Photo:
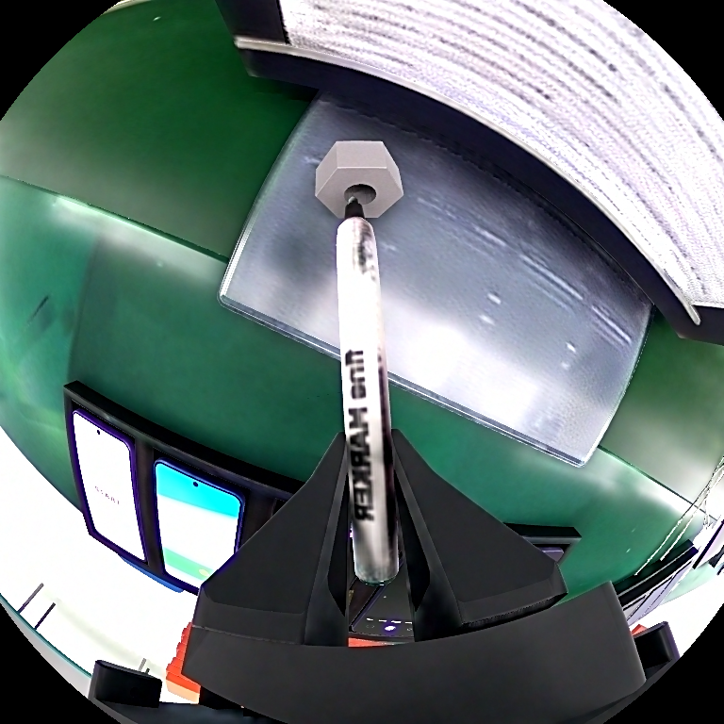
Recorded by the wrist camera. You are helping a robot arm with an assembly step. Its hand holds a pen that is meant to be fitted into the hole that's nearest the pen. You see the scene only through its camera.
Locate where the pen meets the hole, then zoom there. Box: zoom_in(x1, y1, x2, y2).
zoom_in(310, 170, 410, 270)
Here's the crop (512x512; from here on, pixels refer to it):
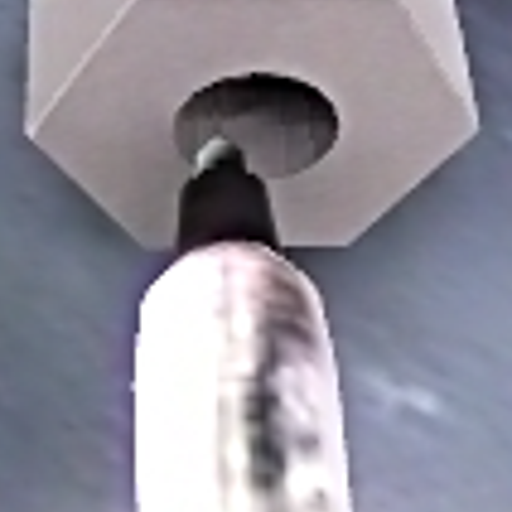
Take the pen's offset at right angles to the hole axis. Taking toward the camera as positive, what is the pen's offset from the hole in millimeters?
1.7 mm
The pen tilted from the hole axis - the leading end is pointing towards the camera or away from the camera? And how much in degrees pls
1 deg towards
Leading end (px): (220, 143)
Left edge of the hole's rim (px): (171, 136)
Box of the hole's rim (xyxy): [172, 73, 337, 182]
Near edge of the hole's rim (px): (251, 73)
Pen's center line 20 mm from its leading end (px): (231, 317)
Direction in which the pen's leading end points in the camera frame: [-0.06, -0.98, 0.18]
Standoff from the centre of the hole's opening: 3.0 mm
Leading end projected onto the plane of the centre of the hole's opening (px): (218, 120)
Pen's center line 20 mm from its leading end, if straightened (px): (232, 315)
